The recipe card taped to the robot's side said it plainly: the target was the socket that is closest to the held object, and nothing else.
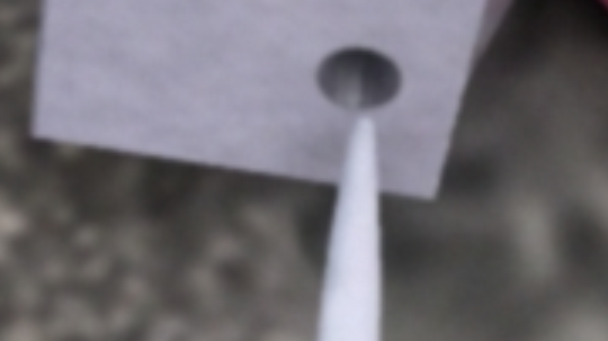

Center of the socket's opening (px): (359,78)
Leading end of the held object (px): (362,126)
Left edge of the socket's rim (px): (318,74)
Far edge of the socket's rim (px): (356,108)
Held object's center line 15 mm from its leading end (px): (354,241)
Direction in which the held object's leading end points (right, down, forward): [0.00, -0.68, 0.73]
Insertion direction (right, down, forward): [0.02, -0.65, 0.76]
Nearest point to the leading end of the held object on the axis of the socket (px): (358,82)
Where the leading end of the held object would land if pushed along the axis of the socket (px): (363,123)

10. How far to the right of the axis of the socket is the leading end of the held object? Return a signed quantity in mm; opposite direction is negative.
0.8

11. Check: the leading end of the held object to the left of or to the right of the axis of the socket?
Right

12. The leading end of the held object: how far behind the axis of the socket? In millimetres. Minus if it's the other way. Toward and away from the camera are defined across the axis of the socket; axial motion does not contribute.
5.9

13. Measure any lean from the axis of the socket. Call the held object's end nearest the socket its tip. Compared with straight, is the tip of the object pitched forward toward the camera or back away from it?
The tip is pitched forward toward the camera.
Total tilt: 2 degrees
